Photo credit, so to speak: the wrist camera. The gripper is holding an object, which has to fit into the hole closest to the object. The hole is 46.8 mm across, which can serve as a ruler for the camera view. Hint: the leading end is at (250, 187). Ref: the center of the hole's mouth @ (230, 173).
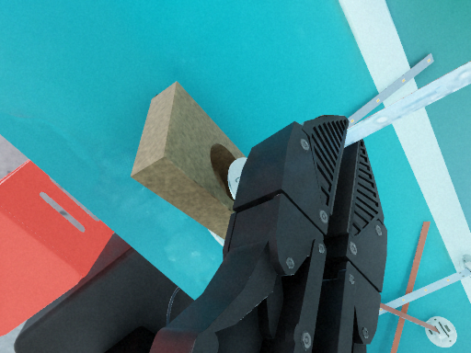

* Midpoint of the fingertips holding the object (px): (331, 140)
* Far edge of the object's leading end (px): (265, 178)
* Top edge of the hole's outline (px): (216, 143)
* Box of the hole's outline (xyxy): [210, 143, 248, 205]
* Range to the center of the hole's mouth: 18.8 cm
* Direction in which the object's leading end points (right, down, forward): [-0.68, 0.37, 0.64]
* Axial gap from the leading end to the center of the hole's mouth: 9.2 mm
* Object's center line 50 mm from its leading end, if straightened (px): (321, 154)
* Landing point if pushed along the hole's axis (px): (239, 192)

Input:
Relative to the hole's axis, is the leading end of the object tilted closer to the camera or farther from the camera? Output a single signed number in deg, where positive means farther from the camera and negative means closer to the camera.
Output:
+18

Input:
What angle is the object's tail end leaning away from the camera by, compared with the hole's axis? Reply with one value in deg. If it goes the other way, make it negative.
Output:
-18

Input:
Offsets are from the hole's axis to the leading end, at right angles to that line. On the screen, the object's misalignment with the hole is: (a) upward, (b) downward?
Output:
(b) downward
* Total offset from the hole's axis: 14.2 mm
